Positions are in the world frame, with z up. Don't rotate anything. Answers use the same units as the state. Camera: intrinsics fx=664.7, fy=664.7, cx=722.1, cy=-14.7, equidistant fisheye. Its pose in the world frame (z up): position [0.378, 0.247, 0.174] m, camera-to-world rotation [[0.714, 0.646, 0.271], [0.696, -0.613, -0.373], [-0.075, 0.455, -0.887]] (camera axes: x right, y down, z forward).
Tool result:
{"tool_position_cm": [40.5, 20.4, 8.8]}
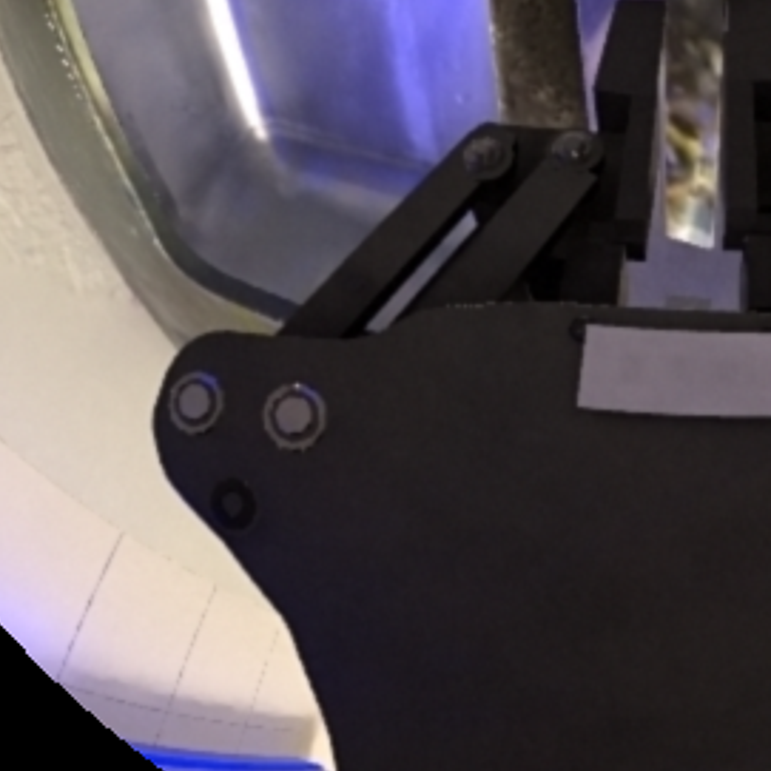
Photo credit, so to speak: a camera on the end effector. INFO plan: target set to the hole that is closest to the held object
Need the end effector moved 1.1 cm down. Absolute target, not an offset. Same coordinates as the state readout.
[40.5, 20.4, 7.7]
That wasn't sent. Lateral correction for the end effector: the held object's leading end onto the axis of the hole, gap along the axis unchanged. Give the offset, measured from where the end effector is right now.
[-0.2, -0.2, -0.6]
